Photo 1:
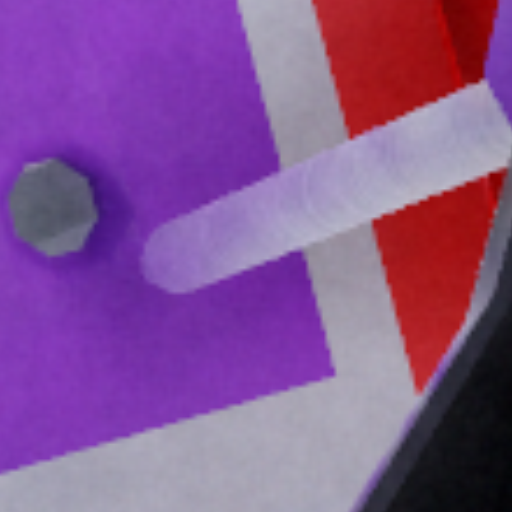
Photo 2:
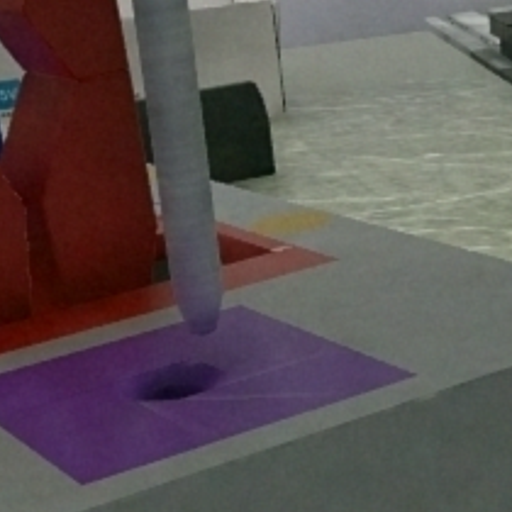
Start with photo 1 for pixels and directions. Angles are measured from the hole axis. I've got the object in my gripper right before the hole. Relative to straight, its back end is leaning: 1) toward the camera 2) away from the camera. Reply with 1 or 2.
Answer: 1

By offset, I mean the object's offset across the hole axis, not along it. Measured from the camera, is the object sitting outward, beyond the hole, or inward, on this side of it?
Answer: Outward

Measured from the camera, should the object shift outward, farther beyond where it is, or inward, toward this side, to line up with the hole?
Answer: Inward

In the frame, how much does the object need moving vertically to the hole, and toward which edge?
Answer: 6.7 mm, toward the top edge

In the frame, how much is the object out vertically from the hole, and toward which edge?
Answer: 6.7 mm, toward the bottom edge

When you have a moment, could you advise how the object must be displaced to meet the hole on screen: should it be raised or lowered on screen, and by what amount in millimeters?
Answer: Raised, 6.7 mm
